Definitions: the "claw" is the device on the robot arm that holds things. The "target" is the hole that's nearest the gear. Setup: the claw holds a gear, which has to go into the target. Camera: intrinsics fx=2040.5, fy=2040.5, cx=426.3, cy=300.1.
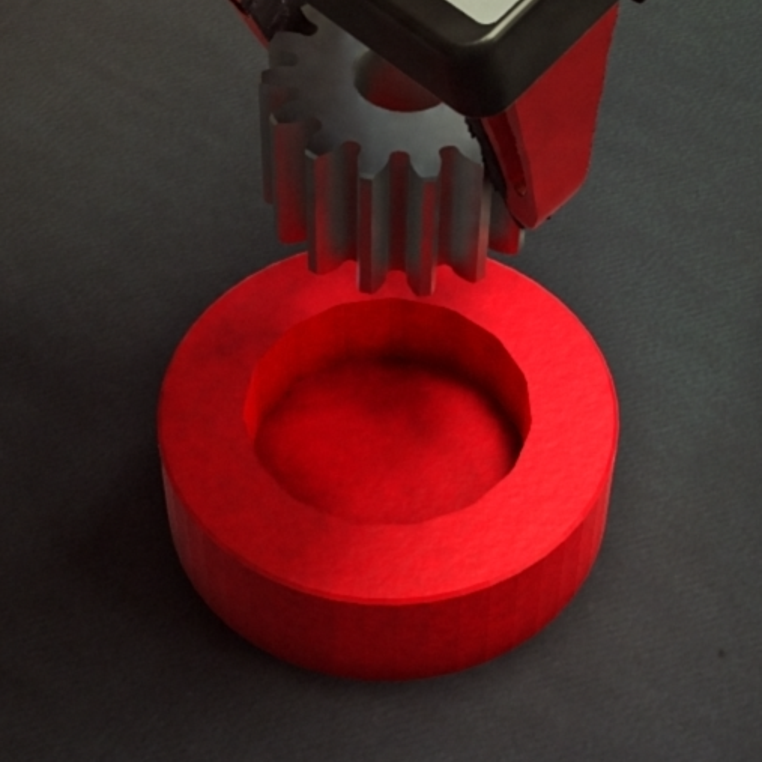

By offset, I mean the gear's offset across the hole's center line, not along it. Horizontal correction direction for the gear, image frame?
left
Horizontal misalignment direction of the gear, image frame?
right
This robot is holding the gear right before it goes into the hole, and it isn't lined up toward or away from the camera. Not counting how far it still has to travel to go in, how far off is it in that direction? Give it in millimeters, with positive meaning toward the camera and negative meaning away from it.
-20.5 mm
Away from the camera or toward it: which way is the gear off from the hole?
away
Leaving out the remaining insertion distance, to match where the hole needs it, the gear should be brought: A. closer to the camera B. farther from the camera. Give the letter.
A
